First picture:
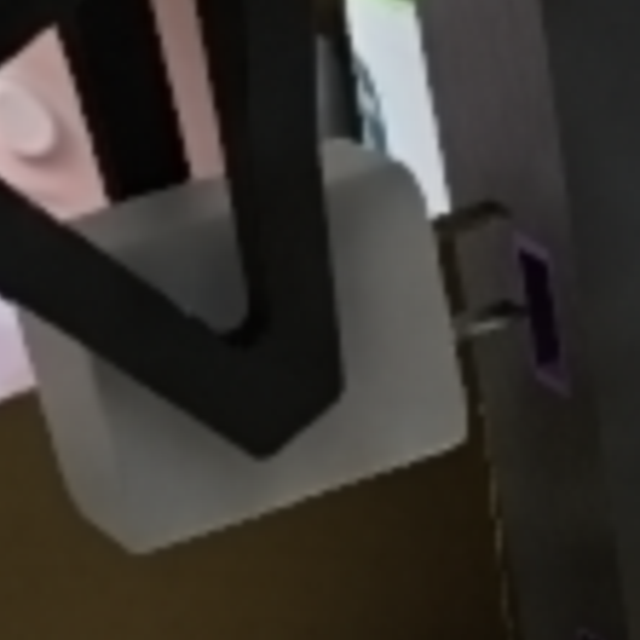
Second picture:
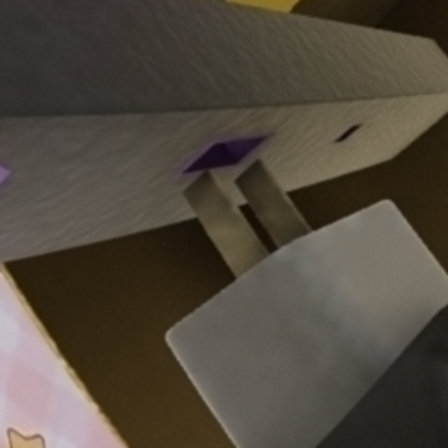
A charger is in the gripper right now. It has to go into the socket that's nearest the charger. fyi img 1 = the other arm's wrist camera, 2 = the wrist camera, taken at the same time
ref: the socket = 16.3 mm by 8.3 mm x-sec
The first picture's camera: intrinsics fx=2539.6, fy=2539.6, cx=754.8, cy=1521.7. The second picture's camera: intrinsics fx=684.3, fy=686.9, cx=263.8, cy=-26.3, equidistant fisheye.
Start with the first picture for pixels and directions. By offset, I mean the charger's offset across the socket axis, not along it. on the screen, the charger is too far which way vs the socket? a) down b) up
b
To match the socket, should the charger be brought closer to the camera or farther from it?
Farther
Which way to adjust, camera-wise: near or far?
Far.
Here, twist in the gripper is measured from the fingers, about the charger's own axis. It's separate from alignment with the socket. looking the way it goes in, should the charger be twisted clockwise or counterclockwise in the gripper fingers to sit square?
clockwise
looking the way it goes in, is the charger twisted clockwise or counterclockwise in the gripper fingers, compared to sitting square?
counterclockwise
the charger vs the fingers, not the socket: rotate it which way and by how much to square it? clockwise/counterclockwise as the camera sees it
clockwise, 6°
